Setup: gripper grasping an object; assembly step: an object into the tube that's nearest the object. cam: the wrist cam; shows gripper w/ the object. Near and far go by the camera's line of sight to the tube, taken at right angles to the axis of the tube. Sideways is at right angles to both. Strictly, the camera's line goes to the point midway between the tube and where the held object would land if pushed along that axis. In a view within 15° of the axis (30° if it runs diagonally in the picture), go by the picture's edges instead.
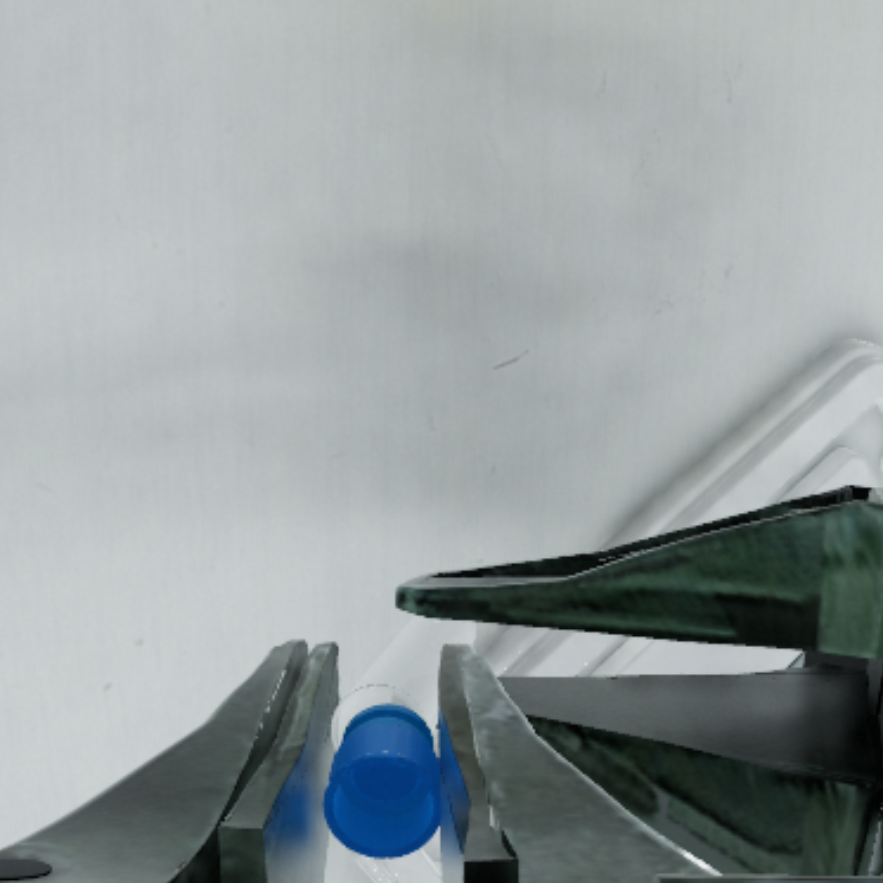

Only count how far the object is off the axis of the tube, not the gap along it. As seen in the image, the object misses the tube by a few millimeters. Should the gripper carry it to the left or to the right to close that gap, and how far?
To the left, 1 mm

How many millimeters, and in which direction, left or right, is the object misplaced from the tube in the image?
1 mm, right

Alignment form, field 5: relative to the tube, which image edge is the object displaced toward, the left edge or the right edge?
Right edge

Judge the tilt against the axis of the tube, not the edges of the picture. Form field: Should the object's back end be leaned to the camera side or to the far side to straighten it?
The back end should be leaned 5° to the camera side.

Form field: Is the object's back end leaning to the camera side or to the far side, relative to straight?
The back end leans 5° to the far side.

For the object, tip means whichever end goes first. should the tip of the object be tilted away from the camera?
yes

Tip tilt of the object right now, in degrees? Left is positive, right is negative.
+11°

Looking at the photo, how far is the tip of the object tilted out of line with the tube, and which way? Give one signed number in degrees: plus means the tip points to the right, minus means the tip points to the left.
-11°
